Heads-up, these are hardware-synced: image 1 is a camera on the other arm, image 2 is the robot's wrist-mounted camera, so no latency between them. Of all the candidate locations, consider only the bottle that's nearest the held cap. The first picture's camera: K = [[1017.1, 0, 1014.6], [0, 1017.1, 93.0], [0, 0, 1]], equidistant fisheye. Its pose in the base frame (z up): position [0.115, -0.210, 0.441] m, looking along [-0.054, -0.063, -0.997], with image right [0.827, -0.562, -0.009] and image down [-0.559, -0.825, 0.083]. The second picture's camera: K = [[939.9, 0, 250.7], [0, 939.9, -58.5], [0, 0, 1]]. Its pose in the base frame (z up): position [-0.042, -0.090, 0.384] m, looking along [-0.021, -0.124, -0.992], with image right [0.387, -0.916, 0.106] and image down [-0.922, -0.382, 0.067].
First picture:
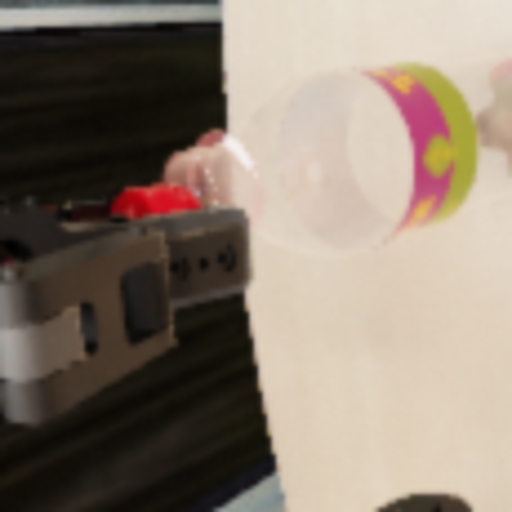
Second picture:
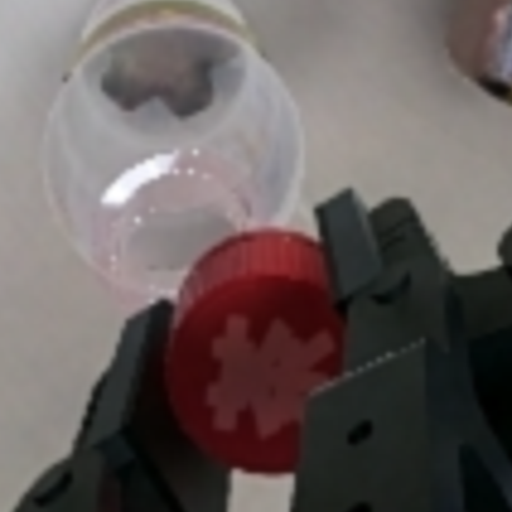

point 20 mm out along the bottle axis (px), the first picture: (140,209)
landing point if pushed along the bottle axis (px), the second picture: (260,283)
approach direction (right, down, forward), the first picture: [0.01, -0.08, 1.00]
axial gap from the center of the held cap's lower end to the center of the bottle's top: 14.0 mm
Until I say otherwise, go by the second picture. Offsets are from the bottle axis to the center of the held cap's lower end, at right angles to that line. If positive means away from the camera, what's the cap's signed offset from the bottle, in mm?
+4.4 mm
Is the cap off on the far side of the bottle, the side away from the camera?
Yes
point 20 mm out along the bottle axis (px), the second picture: (190,331)
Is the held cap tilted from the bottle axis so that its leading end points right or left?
right
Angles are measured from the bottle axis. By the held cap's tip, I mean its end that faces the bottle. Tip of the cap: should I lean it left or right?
Left.
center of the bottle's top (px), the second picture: (185,272)
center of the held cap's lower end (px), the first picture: (179,239)
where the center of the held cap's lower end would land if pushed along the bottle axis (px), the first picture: (213,229)
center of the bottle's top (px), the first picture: (189,196)
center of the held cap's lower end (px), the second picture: (271,322)
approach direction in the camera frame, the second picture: [-0.11, -0.07, 0.99]
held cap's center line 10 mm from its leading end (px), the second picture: (271,356)
